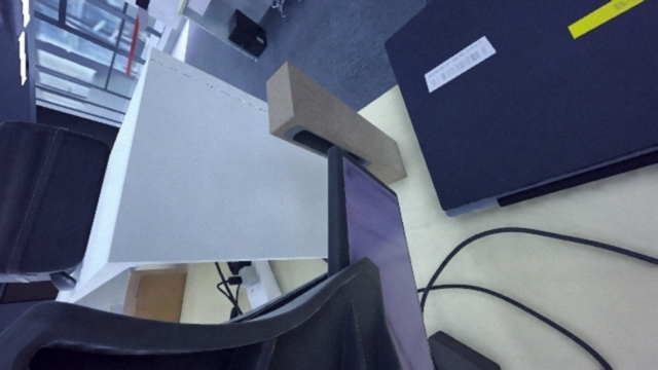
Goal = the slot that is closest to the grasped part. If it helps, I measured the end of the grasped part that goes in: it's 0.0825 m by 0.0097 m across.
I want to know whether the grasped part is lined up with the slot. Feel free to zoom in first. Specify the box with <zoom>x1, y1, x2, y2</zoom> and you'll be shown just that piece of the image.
<zoom>210, 70, 500, 360</zoom>
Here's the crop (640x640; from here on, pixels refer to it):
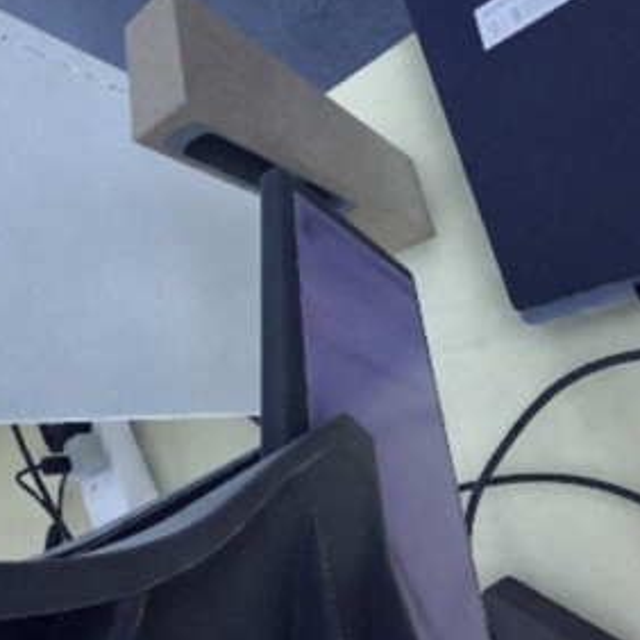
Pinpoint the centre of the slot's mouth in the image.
(275, 180)
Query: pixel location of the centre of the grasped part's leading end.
(344, 227)
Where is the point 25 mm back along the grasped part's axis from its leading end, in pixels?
(352, 285)
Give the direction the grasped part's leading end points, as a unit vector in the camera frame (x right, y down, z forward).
[-0.01, -0.80, 0.60]
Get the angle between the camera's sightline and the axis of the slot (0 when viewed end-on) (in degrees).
59
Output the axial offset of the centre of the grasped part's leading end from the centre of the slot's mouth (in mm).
31
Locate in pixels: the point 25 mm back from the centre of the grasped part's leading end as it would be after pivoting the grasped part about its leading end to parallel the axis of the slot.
(360, 292)
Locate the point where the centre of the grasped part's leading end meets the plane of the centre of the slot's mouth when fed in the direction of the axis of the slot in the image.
(327, 155)
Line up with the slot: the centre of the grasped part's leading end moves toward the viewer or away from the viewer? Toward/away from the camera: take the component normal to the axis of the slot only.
away
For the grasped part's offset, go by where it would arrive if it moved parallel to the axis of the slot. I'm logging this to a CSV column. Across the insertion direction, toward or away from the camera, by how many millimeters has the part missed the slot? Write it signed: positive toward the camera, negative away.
9
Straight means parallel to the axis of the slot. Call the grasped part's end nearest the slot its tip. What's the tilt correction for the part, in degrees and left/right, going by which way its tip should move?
6° left
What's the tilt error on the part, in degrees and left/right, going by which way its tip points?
6° right
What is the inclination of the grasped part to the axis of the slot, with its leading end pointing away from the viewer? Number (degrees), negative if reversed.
15
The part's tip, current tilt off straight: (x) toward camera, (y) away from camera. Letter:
y
